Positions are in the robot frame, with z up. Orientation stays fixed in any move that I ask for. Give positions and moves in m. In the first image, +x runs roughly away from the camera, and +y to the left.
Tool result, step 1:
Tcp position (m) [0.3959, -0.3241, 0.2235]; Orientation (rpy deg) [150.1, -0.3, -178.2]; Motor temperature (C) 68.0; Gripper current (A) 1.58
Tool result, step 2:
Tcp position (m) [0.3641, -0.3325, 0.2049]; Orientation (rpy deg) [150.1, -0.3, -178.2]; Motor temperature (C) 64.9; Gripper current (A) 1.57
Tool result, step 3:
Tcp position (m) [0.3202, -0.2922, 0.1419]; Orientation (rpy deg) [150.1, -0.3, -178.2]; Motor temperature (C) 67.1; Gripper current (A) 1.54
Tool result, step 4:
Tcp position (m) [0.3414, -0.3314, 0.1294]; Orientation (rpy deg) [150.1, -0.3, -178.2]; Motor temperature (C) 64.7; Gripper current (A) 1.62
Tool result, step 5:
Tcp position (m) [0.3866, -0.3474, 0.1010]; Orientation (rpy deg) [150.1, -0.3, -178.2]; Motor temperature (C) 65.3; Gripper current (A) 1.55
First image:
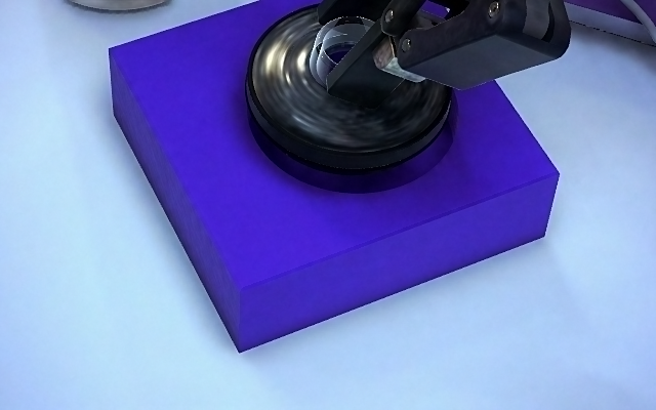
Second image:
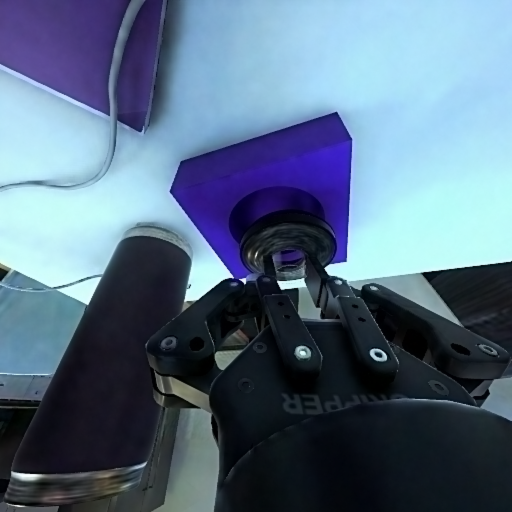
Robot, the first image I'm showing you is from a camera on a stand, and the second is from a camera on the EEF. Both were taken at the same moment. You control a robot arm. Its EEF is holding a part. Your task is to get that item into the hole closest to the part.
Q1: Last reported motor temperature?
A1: 65.3 C
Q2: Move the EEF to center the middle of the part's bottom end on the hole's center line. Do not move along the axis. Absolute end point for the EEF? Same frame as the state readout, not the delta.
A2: [0.3946, -0.3510, 0.1010]
